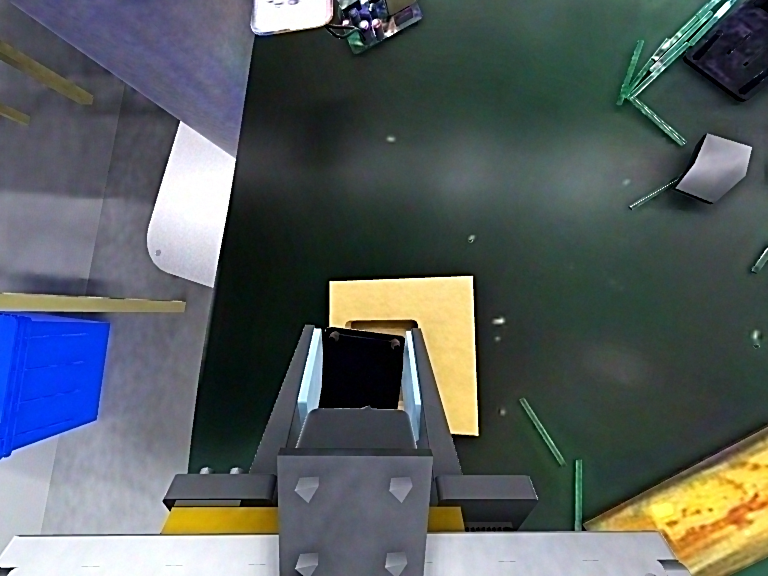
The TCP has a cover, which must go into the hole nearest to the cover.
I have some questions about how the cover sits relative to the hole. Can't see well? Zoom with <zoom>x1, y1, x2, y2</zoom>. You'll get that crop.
<zoom>260, 260, 480, 480</zoom>
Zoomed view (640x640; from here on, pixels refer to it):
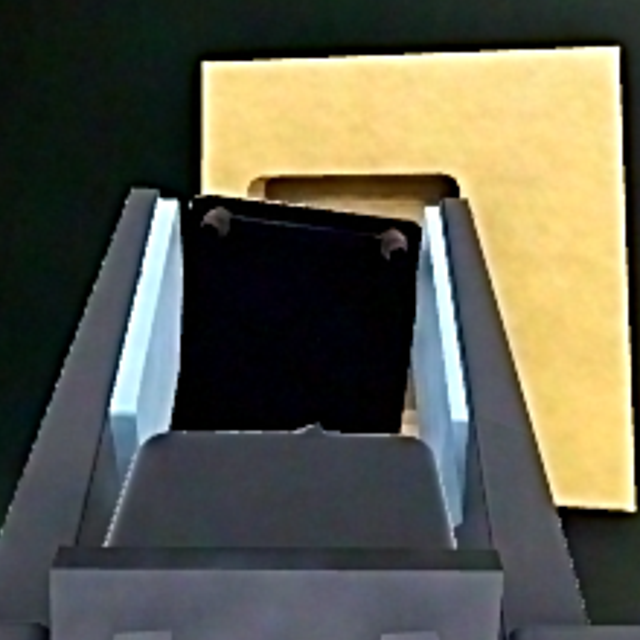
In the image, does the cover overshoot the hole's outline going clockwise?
Yes.
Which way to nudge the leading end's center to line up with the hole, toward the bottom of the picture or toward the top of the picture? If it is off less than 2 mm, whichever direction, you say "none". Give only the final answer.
Up
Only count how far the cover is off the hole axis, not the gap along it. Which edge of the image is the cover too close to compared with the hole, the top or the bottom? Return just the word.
bottom
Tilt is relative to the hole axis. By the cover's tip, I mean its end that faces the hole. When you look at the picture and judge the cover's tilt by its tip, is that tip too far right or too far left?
The tip is too far left.
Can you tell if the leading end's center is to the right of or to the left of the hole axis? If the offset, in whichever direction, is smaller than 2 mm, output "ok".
Left
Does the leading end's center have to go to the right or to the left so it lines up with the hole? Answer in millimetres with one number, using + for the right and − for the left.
4
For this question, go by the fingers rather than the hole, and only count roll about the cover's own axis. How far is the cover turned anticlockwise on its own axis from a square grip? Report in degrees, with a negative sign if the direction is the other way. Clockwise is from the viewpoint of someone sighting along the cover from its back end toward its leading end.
-6
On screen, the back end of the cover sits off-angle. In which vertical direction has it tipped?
Down
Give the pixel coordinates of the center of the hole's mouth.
[351, 296]
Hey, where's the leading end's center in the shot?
[291, 337]
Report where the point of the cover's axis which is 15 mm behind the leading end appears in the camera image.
[287, 363]
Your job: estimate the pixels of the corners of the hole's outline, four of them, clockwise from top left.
[246, 174], [460, 172], [465, 428], [246, 417]
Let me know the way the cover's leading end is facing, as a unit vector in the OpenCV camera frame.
[-0.04, 0.02, 1.00]
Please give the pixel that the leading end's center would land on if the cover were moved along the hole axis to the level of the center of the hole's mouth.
[332, 312]
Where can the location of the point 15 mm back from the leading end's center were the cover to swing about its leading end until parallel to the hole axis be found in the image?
[261, 356]
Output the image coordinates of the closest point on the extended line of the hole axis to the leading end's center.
[314, 320]
